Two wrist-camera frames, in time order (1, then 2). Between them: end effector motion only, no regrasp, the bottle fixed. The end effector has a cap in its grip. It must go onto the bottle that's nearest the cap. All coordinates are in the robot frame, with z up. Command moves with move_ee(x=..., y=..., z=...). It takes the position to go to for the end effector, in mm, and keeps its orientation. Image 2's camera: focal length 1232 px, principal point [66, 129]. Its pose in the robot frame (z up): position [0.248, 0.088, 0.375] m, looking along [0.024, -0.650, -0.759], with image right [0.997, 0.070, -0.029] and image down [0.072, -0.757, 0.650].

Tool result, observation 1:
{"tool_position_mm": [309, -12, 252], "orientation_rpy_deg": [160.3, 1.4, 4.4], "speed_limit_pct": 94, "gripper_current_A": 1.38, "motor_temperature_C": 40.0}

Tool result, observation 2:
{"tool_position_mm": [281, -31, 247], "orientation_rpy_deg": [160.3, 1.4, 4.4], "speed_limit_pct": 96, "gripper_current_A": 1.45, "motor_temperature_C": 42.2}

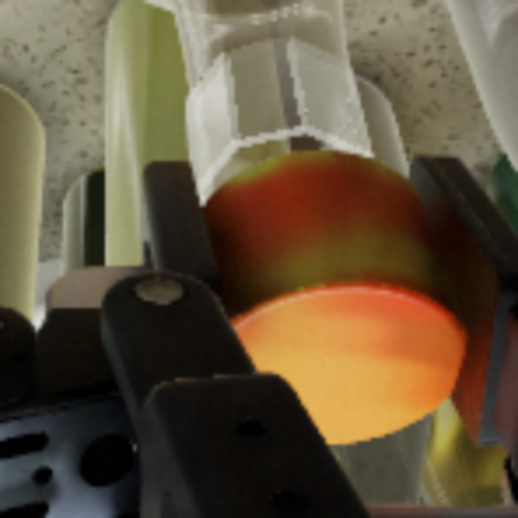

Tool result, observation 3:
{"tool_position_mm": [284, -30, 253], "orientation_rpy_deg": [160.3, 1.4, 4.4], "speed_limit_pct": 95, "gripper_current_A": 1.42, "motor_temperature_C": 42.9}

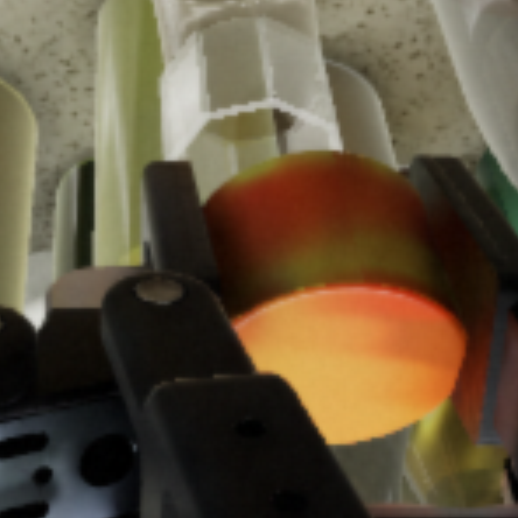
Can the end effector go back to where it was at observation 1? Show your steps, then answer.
Now at [284, -30, 253]
Move by [25, 18, -1]
x: 284 + 25 = 309
y: -30 + 18 = -12
z: 253 - 1 = 252
Answer: move_ee(x=309, y=-12, z=252)
